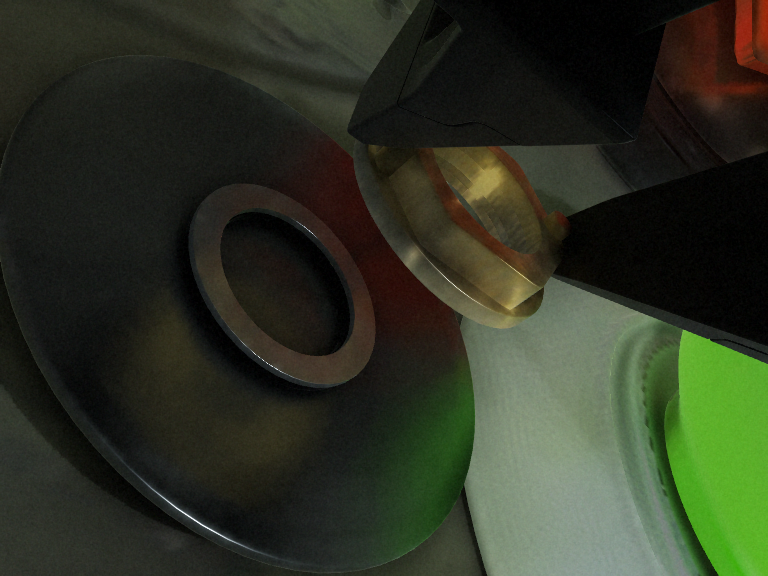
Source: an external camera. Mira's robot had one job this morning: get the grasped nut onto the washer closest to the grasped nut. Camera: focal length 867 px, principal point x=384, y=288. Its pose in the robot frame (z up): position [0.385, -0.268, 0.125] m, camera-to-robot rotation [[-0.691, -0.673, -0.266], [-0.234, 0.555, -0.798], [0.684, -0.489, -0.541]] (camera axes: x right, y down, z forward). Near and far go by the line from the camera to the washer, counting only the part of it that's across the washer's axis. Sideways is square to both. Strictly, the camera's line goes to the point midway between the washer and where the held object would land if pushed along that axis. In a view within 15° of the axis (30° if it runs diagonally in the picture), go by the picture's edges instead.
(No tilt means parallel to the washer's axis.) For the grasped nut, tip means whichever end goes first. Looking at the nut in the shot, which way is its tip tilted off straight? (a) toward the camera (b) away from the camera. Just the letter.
a
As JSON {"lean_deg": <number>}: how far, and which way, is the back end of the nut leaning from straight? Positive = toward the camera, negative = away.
{"lean_deg": -2}
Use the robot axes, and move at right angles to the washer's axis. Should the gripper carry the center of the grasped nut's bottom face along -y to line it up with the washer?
No
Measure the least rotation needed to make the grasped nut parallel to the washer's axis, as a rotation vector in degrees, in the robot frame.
[-3, -2, 0]
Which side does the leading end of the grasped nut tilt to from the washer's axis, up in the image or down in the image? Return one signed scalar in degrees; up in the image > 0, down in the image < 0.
-3
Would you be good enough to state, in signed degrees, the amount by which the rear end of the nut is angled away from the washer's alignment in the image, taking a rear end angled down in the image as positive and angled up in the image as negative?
-3°
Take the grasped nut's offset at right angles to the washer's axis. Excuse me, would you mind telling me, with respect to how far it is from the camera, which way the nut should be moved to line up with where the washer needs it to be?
Nearer the camera
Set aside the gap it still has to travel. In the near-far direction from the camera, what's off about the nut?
It's too far from the camera.
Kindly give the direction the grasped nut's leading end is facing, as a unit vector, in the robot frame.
[-0.03, 0.05, -1.00]
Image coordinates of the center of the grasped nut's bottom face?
x=445, y=223
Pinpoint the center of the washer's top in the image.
x=291, y=279
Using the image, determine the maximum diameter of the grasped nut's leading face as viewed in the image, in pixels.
249 px
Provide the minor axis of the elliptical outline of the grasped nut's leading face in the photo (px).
104 px
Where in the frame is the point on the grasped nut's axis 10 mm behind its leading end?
x=485, y=191
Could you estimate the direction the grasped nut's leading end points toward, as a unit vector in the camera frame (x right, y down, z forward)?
[-0.67, 0.54, 0.51]
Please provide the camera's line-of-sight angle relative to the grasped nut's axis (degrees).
66 deg
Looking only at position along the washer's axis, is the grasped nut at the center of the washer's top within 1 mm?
No
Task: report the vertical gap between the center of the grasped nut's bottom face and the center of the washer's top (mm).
29.4 mm
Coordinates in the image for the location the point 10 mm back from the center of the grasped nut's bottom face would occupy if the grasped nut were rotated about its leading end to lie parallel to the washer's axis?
x=486, y=193
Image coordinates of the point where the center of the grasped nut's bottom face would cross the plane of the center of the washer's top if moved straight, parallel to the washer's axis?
x=341, y=299
